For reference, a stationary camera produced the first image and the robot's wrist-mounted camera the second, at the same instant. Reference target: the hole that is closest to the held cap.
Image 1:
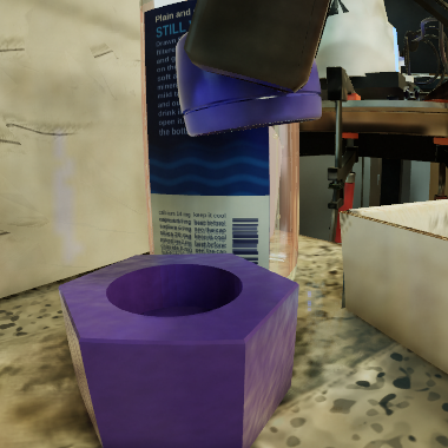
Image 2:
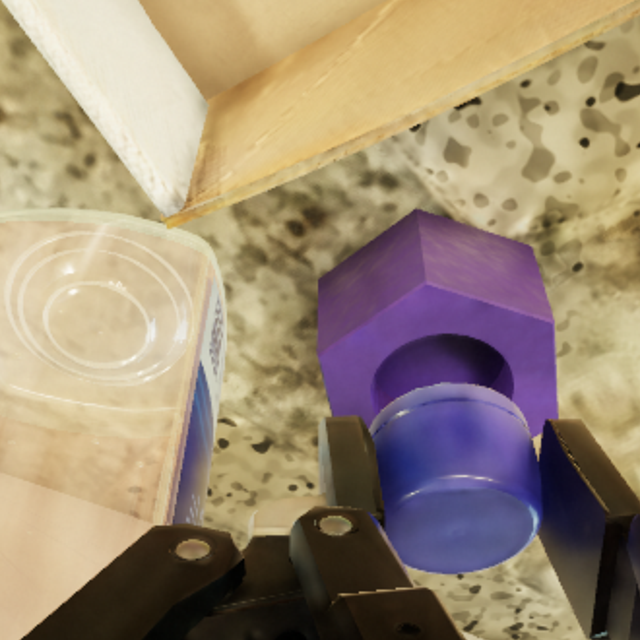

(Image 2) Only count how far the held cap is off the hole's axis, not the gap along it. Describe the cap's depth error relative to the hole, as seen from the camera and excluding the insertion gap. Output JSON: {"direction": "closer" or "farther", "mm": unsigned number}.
{"direction": "closer", "mm": 19.6}
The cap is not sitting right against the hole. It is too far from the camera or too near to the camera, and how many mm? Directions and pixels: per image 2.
Too near to the camera, by 19.6 mm.
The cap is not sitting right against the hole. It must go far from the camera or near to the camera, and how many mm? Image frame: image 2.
Far from the camera, by 19.6 mm.
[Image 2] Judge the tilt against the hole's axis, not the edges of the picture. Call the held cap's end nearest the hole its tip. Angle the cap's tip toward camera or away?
away
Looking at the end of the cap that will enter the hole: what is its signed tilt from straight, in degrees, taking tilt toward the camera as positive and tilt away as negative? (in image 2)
7°
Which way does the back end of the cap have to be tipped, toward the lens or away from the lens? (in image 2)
Toward the lens
